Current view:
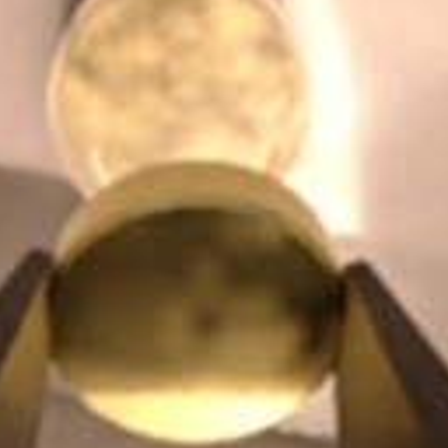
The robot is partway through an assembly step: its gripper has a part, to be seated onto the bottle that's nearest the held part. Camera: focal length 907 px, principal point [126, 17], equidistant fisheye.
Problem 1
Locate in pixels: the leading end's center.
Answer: [195, 288]

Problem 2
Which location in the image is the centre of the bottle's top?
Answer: [180, 164]

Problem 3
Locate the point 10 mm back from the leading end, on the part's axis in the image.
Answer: [195, 333]

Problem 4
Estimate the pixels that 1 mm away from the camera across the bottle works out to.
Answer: 5.9

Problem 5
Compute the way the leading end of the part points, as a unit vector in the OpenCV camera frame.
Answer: [0.07, -0.28, 0.96]

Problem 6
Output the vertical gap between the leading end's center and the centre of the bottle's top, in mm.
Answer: 28.2 mm

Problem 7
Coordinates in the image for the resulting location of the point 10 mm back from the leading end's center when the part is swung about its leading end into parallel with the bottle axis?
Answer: [196, 332]

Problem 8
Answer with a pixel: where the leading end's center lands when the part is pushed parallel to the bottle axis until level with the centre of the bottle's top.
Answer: [193, 192]

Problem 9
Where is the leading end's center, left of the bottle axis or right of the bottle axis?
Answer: right

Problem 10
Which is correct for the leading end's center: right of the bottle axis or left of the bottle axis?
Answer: right

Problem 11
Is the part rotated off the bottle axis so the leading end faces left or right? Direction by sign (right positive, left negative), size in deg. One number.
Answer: 0

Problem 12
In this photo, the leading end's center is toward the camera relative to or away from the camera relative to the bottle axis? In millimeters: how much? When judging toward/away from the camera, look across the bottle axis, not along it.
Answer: away, 4.8 mm

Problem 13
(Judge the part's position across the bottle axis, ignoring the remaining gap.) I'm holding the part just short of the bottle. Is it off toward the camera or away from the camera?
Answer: It's off away from the camera.
